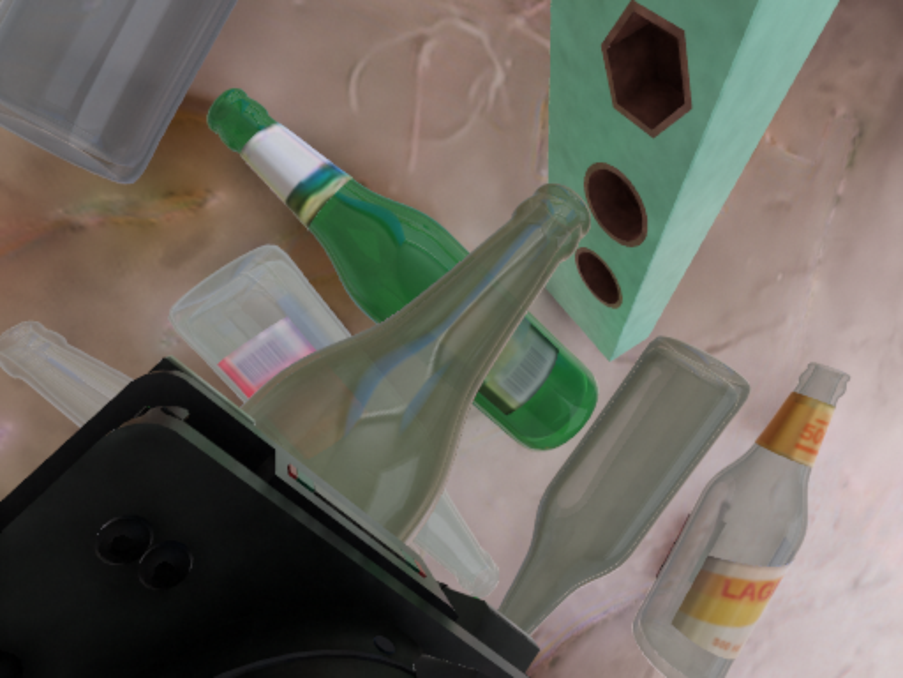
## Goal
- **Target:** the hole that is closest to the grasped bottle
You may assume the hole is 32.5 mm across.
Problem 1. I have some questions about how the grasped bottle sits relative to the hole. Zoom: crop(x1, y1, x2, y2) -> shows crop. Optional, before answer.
crop(250, 0, 700, 450)
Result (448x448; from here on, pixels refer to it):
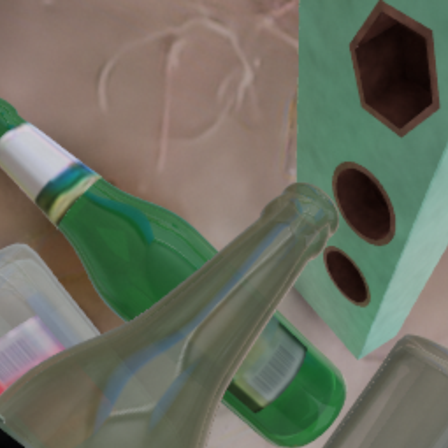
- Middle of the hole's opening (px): [361, 205]
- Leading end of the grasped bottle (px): [313, 206]
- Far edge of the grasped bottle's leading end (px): [299, 218]
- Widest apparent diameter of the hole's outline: 79 px
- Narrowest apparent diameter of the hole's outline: 43 px
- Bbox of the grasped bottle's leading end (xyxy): [287, 180, 341, 231]
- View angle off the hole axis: 61°
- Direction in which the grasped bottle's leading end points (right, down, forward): [0.65, -0.73, 0.20]
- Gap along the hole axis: 18 mm
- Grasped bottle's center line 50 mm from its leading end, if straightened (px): [211, 271]
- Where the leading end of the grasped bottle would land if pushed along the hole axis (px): [348, 184]
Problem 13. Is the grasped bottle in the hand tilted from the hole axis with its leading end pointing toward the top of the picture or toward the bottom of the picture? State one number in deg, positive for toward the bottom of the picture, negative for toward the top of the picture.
-14
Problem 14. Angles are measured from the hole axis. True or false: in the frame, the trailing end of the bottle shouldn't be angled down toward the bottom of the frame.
True
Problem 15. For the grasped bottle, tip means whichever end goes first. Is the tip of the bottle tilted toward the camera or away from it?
away
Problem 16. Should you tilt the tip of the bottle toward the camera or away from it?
toward
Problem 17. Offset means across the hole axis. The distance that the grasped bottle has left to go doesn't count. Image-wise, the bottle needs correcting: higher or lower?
Lower
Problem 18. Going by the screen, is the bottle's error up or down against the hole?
The error is up on the screen.
